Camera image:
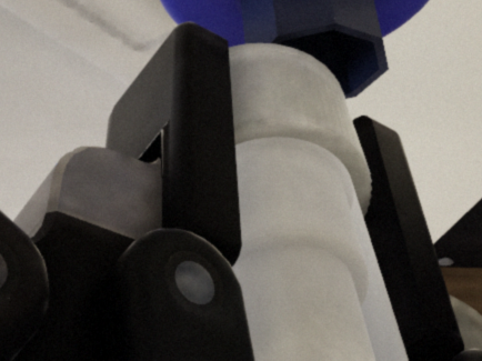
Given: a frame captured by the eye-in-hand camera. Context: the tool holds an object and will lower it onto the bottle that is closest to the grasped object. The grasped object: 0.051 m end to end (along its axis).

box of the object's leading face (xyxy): [158, 42, 346, 193]
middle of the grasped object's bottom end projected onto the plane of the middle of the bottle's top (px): (247,73)
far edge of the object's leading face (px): (267,191)
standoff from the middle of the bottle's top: 8.7 mm
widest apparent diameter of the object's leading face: 189 px
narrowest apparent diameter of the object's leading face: 149 px
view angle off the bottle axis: 56 deg
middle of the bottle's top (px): (319,68)
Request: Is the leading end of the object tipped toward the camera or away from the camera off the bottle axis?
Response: away
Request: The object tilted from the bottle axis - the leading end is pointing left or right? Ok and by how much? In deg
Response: 4 deg left
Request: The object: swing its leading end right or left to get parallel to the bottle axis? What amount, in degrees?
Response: 4 deg right
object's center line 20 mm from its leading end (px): (271,220)
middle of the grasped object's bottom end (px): (253,122)
